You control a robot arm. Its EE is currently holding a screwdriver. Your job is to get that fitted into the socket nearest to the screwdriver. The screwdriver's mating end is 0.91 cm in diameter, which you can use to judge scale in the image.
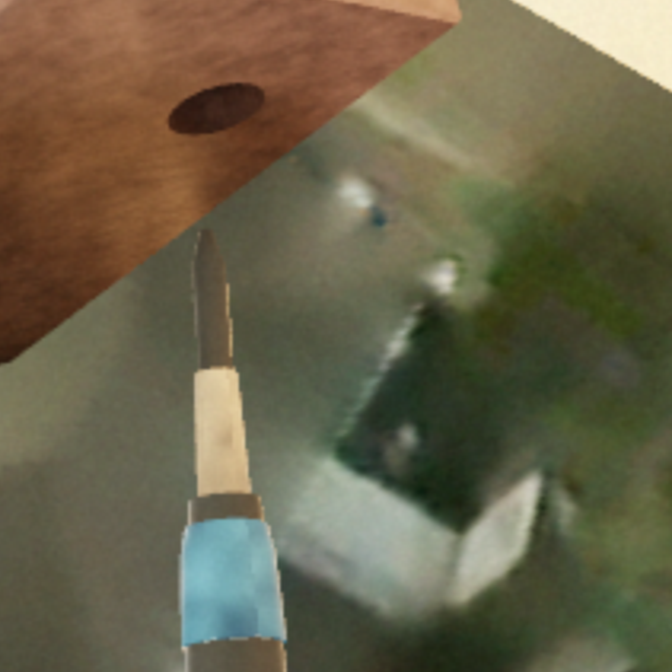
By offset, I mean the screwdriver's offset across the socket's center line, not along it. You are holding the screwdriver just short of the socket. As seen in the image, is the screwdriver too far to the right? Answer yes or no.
No
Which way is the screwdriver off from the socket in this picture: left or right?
left
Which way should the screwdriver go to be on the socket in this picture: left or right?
right
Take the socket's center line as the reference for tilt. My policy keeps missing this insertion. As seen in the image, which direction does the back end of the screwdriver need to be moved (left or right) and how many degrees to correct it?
Right, 12 degrees
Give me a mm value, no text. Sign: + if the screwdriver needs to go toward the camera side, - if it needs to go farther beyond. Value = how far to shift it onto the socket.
-7
